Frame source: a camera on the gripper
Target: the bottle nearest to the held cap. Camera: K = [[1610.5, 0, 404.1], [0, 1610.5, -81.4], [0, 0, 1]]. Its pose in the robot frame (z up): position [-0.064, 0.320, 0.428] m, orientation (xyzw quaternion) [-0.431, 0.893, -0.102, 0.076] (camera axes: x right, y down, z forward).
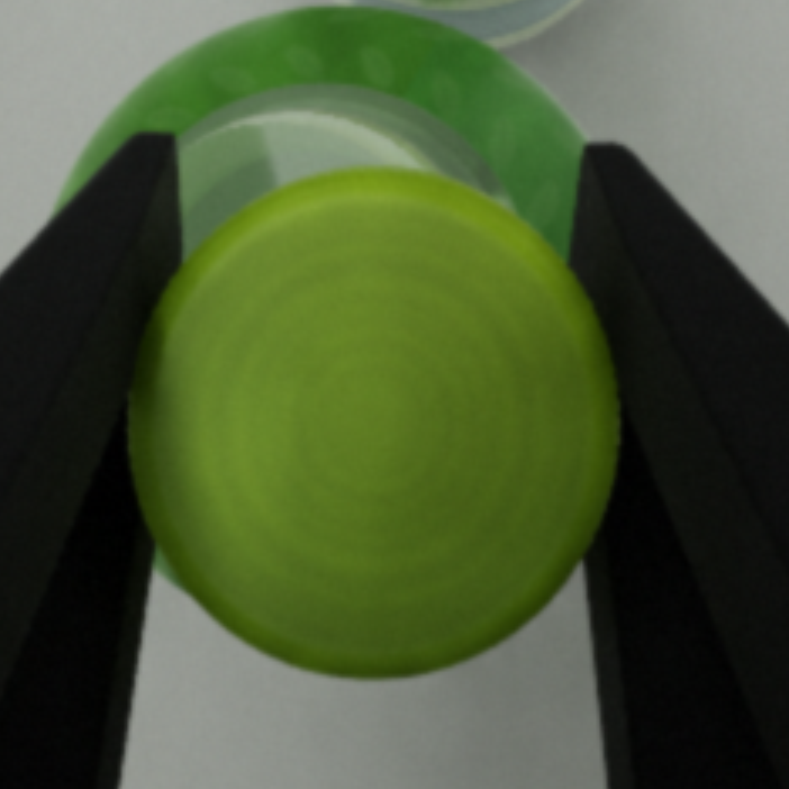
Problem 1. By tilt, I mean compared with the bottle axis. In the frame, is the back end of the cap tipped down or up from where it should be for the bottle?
down
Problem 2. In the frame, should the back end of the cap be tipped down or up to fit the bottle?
up
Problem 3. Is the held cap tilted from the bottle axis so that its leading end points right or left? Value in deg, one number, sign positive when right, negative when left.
-3.6
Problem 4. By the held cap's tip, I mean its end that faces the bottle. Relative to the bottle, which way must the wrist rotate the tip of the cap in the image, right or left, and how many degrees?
Right, 3.6 degrees
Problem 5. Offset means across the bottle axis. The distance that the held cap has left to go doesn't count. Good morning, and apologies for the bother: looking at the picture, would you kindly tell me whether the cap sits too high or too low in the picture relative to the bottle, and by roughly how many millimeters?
Too low, by 7 mm
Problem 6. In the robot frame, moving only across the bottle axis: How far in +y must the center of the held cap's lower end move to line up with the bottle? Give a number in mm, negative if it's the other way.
2
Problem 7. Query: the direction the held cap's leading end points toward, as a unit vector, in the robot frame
[0.10, 0.00, -0.99]
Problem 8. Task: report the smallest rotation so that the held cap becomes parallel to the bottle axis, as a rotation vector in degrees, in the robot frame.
[0, 6, 0]
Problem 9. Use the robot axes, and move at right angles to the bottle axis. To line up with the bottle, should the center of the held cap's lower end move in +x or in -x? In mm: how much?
+x, 11 mm
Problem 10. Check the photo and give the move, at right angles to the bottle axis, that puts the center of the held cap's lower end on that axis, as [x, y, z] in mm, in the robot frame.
[10.6, 2.5, 0.0]
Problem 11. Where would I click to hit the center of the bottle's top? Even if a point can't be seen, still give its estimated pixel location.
(270, 294)
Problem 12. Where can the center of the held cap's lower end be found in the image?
(374, 396)
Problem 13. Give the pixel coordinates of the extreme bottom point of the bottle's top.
(267, 478)
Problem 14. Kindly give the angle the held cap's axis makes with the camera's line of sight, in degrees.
6.9°
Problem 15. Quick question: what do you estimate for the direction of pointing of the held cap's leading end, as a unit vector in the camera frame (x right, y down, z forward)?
[-0.01, 0.17, 0.99]
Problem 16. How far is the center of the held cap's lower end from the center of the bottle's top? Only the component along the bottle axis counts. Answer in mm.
Can't tell exactly when looking along the axis: about 8 to 21 mm. A look from the side would help.
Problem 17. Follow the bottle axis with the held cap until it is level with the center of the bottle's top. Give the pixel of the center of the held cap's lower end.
(385, 390)
